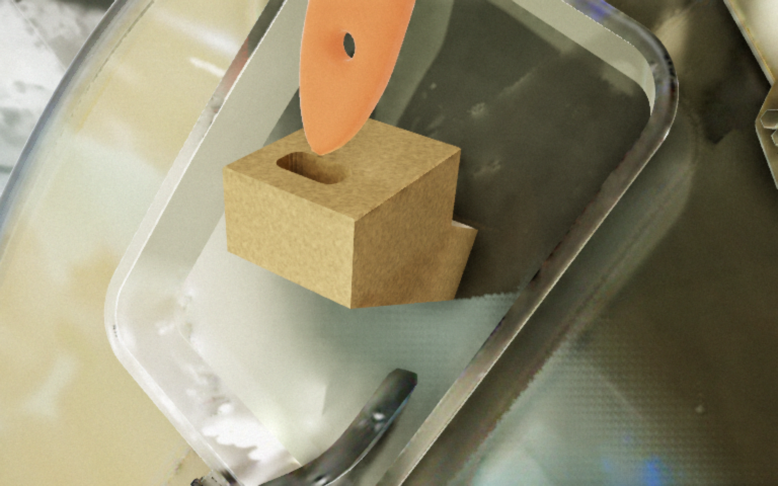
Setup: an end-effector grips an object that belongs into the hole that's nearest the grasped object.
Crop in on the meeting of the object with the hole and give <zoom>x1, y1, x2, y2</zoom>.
<zoom>210, 0, 530, 320</zoom>
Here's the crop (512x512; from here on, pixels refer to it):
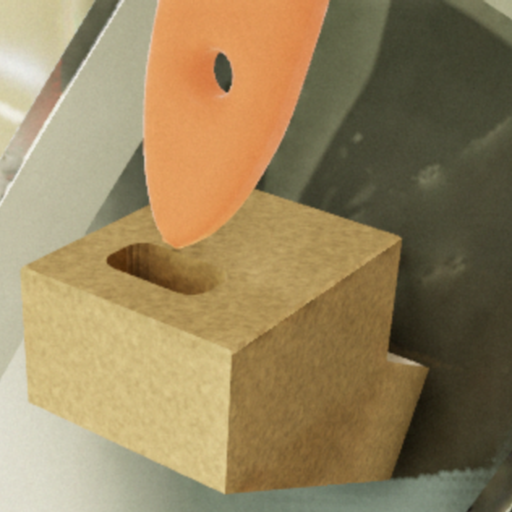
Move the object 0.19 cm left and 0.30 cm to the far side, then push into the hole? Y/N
No. That move goes the wrong way. Tilt the object's tail end 12° left, pivoting on its leading end. Move the object 0.19 cm left and 0.30 cm to the near side. Then push it straight in.
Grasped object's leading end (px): (179, 242)
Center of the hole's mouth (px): (166, 267)
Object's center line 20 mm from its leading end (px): (212, 113)
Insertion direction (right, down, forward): [-0.06, 0.84, 0.54]
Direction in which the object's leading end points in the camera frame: [-0.27, 0.83, 0.49]
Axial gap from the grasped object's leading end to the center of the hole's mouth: 0.26 cm
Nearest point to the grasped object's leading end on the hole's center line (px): (166, 251)
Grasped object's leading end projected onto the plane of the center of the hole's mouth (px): (179, 258)
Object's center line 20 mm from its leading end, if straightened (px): (182, 110)
